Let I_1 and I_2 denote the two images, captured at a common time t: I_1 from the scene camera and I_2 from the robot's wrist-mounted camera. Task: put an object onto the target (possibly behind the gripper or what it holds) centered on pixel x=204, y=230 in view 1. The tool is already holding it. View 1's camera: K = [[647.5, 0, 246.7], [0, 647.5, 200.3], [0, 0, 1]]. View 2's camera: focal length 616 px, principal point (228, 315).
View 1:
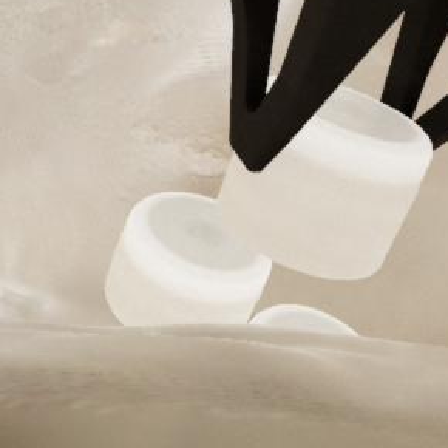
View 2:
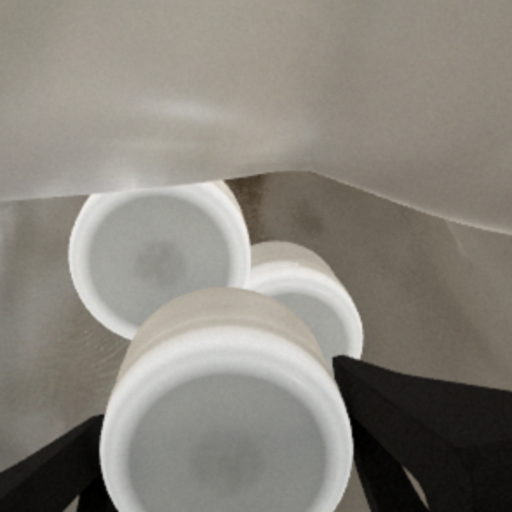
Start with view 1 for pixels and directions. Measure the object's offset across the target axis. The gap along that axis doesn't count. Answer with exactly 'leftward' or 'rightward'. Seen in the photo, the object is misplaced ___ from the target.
rightward
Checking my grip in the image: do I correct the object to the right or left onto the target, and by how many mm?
Left, 27.9 mm
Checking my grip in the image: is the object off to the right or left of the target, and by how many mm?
Right, 27.9 mm
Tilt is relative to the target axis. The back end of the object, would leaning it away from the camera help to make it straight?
No
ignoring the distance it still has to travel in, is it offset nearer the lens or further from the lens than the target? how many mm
nearer the lens, 14.0 mm
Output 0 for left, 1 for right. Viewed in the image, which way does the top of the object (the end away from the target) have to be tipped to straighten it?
1
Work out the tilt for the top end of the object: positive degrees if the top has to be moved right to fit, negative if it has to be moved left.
+3°
